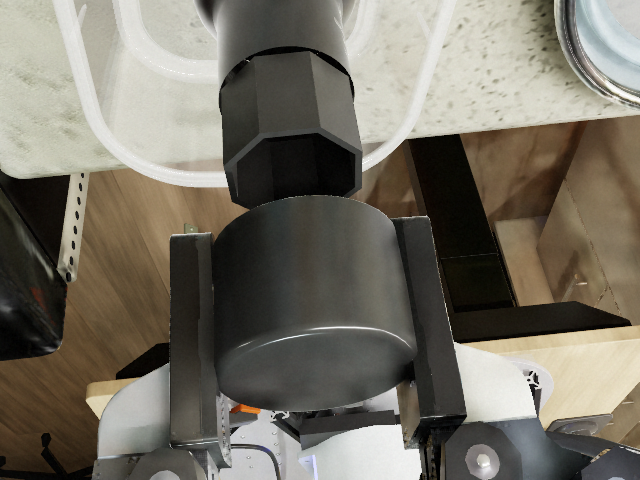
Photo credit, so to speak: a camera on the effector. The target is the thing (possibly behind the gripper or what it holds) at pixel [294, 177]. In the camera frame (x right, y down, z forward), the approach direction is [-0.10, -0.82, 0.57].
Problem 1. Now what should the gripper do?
It's lined up and straight, so push it straight on.
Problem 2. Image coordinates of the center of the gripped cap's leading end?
(305, 251)
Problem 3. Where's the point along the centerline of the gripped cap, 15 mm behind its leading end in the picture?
(312, 323)
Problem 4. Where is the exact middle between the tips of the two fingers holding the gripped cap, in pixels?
(302, 246)
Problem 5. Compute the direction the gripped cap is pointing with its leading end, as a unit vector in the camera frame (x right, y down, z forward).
[-0.09, -0.82, 0.56]
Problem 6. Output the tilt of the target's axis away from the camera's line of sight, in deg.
50
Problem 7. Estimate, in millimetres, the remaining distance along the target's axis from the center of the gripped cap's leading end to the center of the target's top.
17.9 mm
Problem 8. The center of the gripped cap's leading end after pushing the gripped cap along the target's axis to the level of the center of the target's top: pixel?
(297, 177)
